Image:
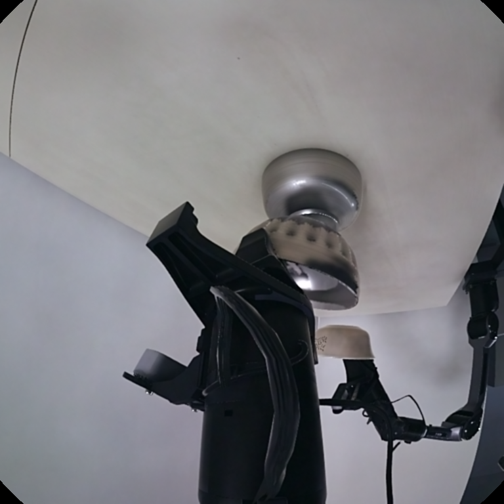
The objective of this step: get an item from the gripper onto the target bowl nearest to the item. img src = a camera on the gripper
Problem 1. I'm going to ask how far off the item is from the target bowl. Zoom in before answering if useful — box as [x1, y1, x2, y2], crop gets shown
[220, 170, 370, 320]
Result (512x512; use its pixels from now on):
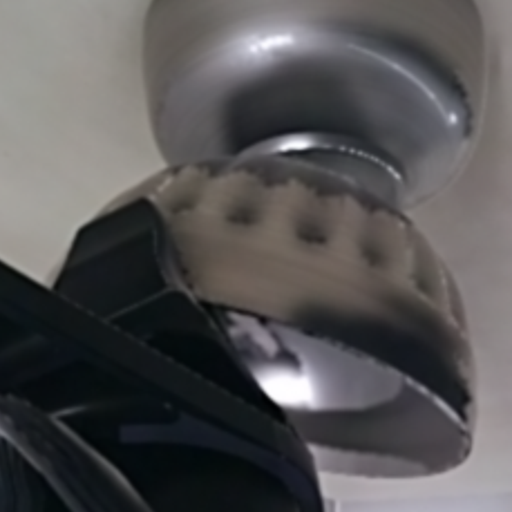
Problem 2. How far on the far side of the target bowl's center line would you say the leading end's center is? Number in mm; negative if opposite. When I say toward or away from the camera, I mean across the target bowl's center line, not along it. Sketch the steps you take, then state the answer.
Leading end at (300, 214), target bowl at (315, 198)
Gap along the axis ≈ 16.9 mm
Pushed straight on, it lands at (300, 171)
Its miss has a component of 27.3 px toward the camera
Scale that way ≈ 1.5 px/mm
Offset = 27.3 / 1.5 = 18.2 mm
Answer: -18.2
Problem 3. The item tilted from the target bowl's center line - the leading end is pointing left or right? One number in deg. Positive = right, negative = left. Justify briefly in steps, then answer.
Leading end at (300, 214)
50 mm back along its center line: (258, 352)
If it were straight, that would be at (296, 359)
The difference has a component of 37.7 px left
At about 3.27 px/mm, that's 37.7 / 3.27 = 11.5 mm
Its back end leans asin(11.5 / 50) = 13° that way, so its leading end points right
Answer: 13
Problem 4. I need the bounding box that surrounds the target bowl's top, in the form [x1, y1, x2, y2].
[224, 147, 405, 240]
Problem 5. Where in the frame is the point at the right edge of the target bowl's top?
(406, 200)
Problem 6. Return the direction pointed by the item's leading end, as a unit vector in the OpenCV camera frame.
[0.35, -0.87, 0.36]
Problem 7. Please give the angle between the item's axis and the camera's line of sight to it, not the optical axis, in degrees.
60°
